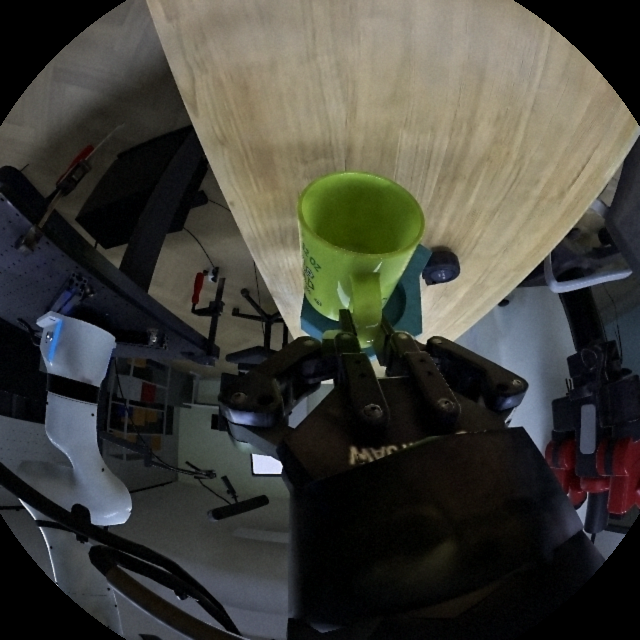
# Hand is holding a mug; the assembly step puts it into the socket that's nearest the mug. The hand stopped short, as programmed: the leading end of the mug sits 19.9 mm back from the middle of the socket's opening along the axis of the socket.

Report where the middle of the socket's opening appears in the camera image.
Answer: (365, 293)

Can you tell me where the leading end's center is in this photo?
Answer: (347, 282)

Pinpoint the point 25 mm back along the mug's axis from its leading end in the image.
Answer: (350, 267)

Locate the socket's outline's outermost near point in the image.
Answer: (353, 331)

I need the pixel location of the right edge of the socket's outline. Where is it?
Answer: (405, 307)

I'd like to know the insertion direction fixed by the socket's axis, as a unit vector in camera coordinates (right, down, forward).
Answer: [-0.04, 0.38, 0.92]

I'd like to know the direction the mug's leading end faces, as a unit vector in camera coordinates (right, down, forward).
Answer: [-0.02, 0.39, 0.92]

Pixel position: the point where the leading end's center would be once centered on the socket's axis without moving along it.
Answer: (369, 283)

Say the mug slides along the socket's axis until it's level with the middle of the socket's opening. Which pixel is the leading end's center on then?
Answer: (344, 292)

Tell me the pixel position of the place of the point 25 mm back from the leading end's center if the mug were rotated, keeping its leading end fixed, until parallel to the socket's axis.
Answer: (351, 267)

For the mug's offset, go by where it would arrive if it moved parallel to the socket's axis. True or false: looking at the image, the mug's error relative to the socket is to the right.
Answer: False

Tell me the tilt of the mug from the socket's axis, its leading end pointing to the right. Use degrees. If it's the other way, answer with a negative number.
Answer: 1

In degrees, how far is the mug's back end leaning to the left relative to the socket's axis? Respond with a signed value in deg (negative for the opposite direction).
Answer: 1
